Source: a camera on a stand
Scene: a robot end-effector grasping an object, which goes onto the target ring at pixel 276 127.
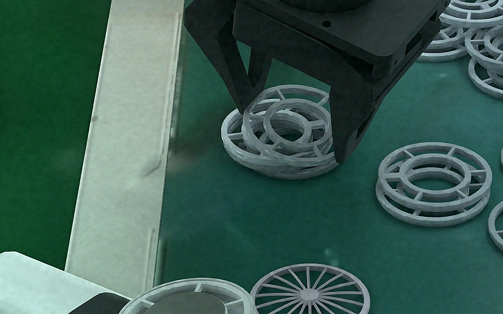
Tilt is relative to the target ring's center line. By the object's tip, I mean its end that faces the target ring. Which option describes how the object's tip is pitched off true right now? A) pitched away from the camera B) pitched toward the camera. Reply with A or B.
A

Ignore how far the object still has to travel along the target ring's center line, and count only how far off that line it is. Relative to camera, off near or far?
Near

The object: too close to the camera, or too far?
Too close

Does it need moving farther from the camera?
Yes.

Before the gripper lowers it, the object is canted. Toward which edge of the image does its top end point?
Right

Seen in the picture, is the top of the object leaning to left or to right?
right

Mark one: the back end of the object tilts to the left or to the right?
right

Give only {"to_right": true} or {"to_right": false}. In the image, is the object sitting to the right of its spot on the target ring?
{"to_right": true}

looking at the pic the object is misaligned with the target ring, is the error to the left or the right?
to the right

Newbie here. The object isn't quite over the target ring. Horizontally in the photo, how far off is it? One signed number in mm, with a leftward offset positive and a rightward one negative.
-10.3 mm
